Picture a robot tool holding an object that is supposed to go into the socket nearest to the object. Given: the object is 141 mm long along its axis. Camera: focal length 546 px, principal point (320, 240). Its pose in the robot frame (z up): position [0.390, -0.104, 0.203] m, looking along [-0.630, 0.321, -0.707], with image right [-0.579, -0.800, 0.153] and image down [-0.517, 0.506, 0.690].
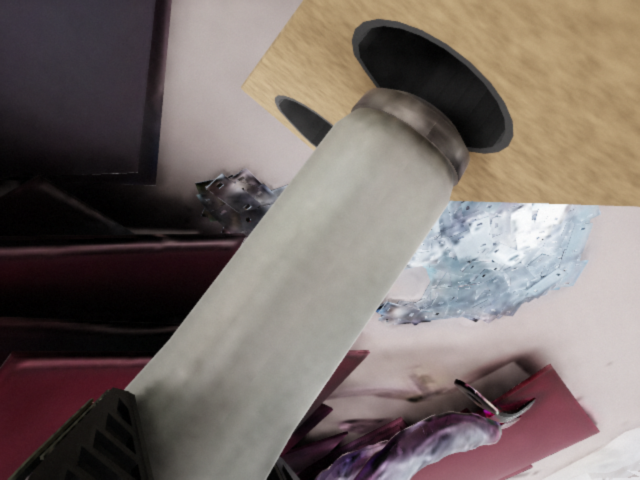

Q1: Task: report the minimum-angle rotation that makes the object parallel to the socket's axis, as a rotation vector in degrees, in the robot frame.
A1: [-1, 0, -1]
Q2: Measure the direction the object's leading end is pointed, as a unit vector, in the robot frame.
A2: [0.01, -0.84, -0.54]
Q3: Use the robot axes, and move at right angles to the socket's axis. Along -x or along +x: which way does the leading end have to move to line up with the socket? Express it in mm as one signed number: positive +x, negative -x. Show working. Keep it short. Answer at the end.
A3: Move right ≈ -2.3 mm, along [-0.77, -0.34, 0.54]
Move farther from the camera ≈ -8.7 mm, along [-0.64, 0.41, -0.65]
x: -2.3 × -0.77 + -8.7 × -0.64 = 7.3 mm
Final answer: 7.3
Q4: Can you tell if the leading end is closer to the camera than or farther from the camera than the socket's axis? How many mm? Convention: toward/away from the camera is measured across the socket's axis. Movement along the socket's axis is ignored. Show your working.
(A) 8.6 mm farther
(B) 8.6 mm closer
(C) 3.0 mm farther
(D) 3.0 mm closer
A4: Leading end at (423, 120), socket at (428, 92)
Gap along the axis ≈ 1.0 mm
Pushed straight in, it lands at (426, 116)
Its miss has a component of 20.3 px farther from the camera
Scale that way ≈ 2.35 px/mm
Offset = 20.3 / 2.35 = 8.6 mm
Final answer: A
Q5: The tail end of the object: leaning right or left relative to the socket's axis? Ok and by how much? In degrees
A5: Right, 1°
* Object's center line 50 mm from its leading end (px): (261, 343)
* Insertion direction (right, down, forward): [0.60, -0.79, 0.10]
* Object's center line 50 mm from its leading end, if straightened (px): (257, 340)
